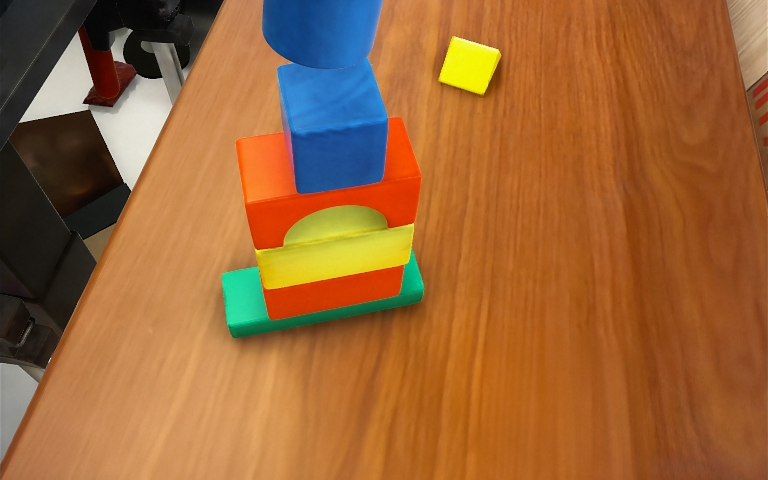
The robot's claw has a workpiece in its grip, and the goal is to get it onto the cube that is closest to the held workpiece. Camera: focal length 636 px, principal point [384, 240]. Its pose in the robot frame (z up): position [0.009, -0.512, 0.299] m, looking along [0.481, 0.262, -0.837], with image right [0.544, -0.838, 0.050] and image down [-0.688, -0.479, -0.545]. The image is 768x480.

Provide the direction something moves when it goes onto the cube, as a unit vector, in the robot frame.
[0.00, 0.00, -1.00]

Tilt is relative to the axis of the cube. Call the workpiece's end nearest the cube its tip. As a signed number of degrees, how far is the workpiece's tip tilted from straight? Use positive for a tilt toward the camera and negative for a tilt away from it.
+3.6°

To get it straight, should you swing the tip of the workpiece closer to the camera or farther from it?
farther

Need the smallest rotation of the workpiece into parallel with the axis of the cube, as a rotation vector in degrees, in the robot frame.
[-4, -8, 0]

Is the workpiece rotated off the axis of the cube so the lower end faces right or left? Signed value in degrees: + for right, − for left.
-8.3

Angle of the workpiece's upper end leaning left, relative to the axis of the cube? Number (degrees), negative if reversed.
-8.3

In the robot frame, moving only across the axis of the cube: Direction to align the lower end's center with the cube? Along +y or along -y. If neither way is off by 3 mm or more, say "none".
none

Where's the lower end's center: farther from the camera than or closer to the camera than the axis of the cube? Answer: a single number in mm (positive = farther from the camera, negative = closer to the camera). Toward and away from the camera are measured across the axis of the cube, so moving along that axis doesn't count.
-1.9

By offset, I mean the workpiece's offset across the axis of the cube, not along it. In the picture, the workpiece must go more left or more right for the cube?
More right

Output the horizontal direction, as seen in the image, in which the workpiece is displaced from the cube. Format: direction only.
left
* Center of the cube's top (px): [331, 90]
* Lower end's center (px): [318, 35]
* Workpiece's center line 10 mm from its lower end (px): [322, 3]
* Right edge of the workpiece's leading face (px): [372, 42]
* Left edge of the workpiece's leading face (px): [261, 29]
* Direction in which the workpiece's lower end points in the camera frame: [-0.19, 0.60, 0.78]
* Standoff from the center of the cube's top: 21.8 mm
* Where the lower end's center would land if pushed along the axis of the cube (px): [320, 94]
